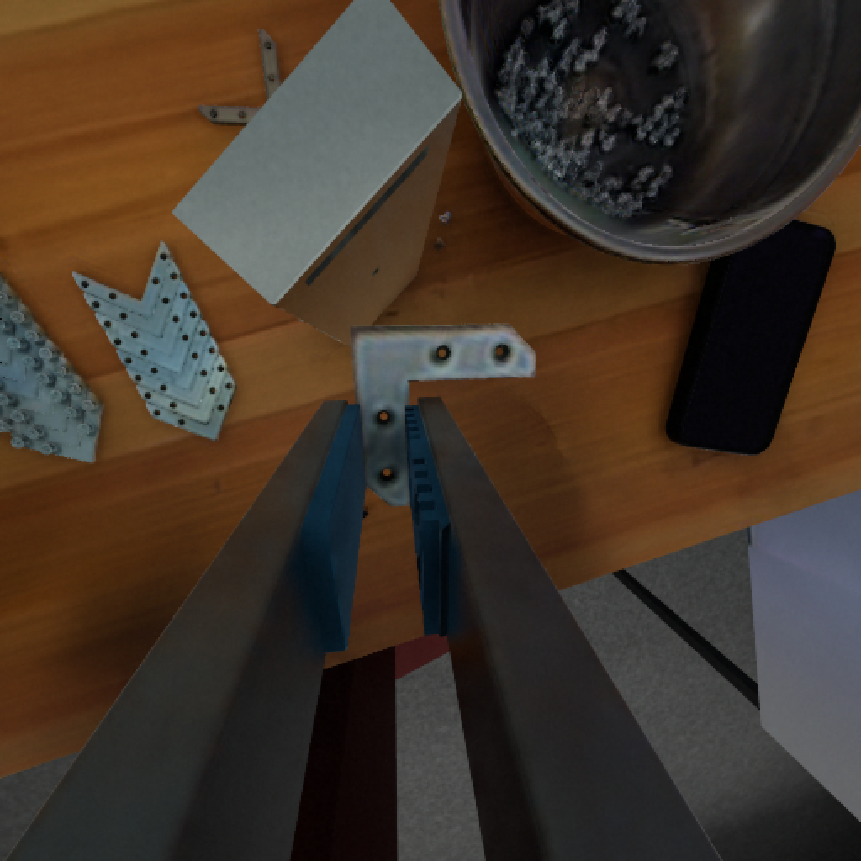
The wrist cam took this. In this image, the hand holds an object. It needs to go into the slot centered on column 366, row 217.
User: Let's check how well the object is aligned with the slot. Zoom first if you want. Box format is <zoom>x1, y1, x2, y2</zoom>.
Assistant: <zoom>70, 10, 560, 500</zoom>
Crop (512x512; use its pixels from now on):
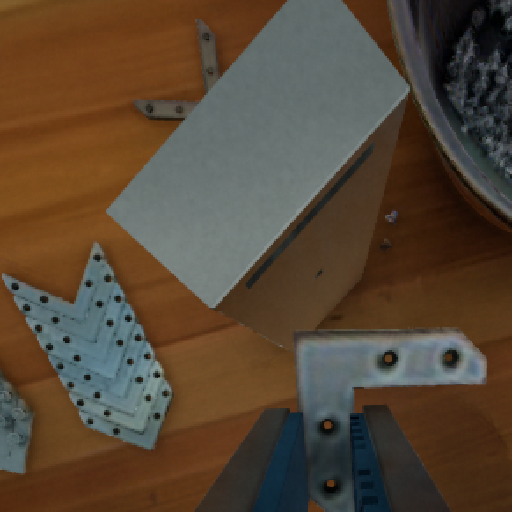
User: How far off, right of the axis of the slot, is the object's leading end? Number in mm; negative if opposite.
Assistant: -20
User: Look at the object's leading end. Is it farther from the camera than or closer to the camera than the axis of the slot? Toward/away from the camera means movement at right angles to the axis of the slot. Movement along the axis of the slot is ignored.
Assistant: closer
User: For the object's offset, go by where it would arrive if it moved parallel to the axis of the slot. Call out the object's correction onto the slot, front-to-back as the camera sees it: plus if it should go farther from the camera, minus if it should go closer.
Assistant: +5 mm
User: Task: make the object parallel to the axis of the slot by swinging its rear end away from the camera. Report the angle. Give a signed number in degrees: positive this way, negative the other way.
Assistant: 0
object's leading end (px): (292, 330)
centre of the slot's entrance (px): (309, 217)
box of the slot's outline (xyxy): [244, 140, 375, 289]
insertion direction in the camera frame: [-0.71, -0.67, -0.21]
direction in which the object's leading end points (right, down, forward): [-0.72, -0.66, -0.21]
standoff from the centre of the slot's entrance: 14 mm
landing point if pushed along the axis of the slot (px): (243, 283)
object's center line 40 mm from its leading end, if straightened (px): (415, 449)
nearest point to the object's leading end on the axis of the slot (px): (355, 266)
